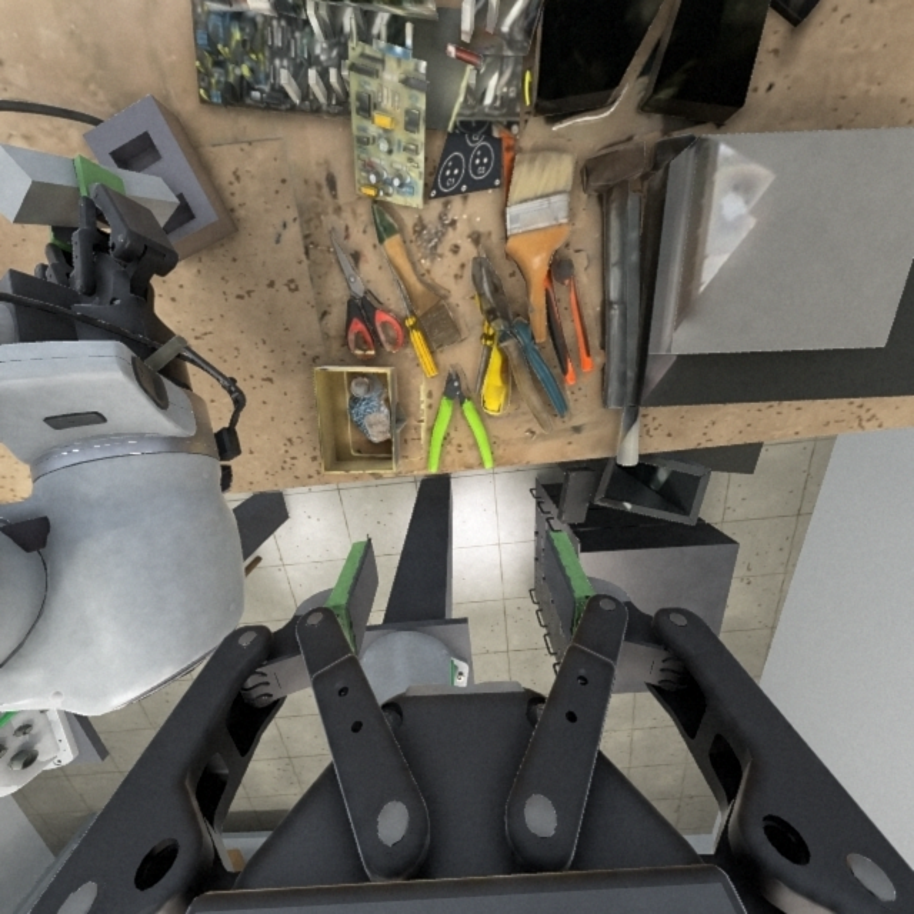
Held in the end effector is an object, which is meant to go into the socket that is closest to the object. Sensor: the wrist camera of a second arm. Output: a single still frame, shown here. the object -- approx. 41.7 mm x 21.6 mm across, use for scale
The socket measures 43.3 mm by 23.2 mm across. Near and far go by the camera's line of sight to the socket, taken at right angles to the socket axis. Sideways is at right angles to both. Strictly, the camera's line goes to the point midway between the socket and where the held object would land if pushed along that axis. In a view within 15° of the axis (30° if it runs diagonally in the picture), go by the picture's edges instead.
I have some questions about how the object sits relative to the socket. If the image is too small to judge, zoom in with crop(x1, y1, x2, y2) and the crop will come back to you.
crop(0, 20, 300, 320)
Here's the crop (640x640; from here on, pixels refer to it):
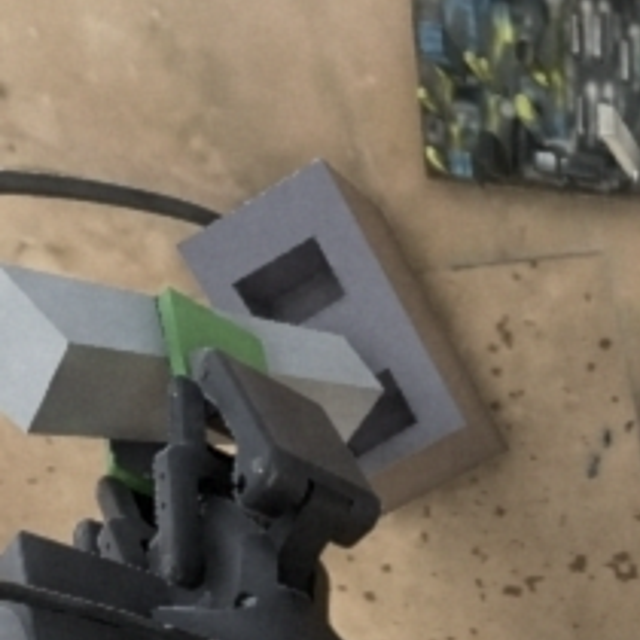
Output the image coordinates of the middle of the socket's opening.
(364,418)
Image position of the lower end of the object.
(340,397)
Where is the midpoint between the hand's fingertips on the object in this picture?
(172,357)
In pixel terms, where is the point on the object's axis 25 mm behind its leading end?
(284,390)
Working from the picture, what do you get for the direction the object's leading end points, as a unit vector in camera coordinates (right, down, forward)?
[0.13, -0.53, 0.84]
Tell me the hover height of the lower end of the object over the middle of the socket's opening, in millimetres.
11
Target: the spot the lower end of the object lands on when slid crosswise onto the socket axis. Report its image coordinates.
(343,407)
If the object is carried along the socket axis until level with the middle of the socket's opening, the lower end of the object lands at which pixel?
(361,408)
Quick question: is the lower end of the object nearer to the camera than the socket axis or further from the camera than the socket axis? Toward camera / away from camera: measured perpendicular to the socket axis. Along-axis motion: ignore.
Further
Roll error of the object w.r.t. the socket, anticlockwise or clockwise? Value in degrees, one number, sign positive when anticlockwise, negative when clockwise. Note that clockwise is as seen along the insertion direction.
8
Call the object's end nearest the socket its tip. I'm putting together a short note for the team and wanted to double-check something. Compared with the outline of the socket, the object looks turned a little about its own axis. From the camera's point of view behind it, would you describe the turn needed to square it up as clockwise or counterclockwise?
Clockwise
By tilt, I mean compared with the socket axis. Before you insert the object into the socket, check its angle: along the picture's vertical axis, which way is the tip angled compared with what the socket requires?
Up
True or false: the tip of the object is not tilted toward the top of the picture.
False
